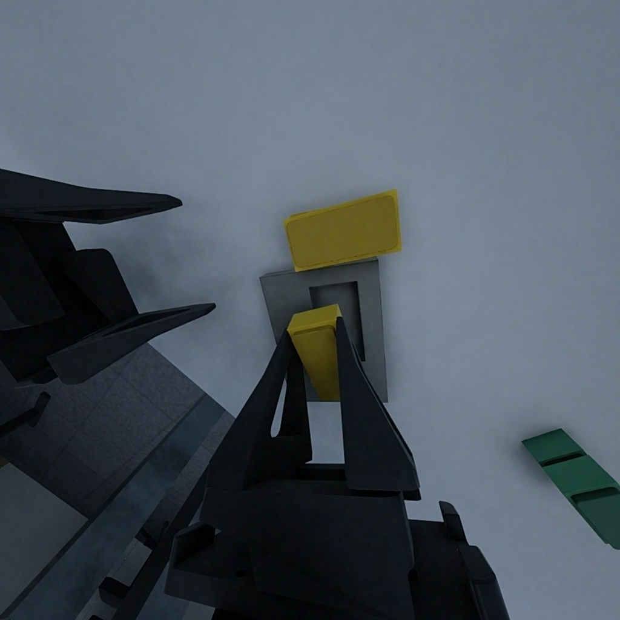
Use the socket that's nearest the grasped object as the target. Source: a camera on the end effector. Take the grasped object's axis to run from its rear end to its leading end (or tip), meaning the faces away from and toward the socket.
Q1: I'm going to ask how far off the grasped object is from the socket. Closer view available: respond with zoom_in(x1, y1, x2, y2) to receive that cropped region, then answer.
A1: zoom_in(240, 230, 410, 400)
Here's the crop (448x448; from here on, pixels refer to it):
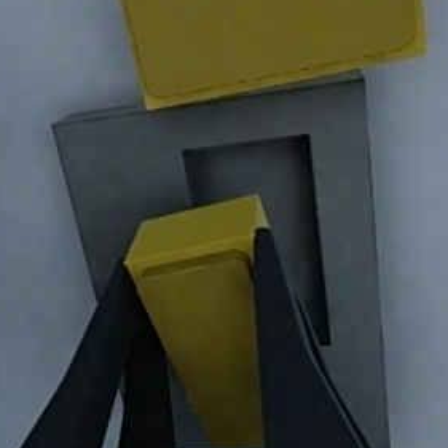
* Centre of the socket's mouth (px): (259, 251)
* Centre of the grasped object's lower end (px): (235, 304)
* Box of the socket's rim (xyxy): [181, 133, 331, 349]
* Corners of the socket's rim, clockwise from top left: (181, 149), (309, 133), (331, 345), (217, 349)
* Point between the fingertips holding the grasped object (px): (199, 252)
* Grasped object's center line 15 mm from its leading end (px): (230, 342)
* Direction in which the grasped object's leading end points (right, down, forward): [0.16, -0.49, 0.86]
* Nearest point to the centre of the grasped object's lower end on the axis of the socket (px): (254, 281)
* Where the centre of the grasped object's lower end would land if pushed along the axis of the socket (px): (242, 273)
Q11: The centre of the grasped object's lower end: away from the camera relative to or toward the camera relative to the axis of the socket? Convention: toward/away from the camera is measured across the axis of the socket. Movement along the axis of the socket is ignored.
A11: Away
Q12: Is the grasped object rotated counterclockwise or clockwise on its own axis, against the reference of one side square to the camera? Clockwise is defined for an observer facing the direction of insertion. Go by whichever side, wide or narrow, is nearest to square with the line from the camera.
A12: Counterclockwise
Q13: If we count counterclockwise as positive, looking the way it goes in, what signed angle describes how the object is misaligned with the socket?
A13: 8°
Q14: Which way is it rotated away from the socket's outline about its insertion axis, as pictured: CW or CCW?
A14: CCW
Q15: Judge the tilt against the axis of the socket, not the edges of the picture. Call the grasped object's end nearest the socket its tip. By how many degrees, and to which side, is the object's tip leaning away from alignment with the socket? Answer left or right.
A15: 3 degrees, left
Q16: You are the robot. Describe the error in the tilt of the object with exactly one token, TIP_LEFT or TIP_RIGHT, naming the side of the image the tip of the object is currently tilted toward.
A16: TIP_LEFT
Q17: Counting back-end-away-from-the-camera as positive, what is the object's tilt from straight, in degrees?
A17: 8 degrees
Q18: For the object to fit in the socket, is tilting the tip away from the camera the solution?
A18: Yes
